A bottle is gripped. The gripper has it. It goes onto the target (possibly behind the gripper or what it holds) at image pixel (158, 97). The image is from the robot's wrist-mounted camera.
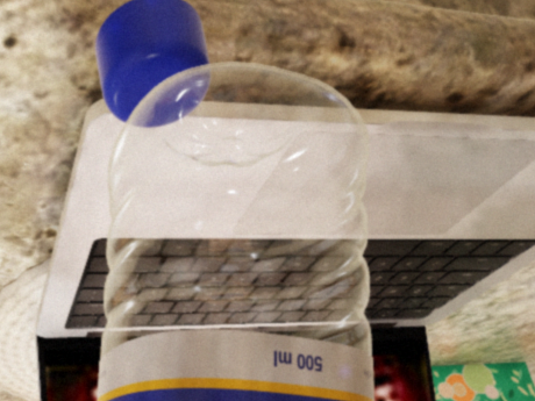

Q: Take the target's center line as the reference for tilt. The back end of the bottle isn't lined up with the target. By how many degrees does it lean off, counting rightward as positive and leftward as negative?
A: -11°
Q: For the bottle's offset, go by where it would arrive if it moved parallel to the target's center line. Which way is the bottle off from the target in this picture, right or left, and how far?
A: Right, 17.4 mm
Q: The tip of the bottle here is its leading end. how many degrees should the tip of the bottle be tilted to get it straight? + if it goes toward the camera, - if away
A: -6°
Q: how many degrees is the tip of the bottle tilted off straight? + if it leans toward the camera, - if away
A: +6°
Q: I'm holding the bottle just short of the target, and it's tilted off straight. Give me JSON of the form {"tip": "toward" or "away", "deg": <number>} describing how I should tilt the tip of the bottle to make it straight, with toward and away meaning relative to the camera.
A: {"tip": "away", "deg": 6}
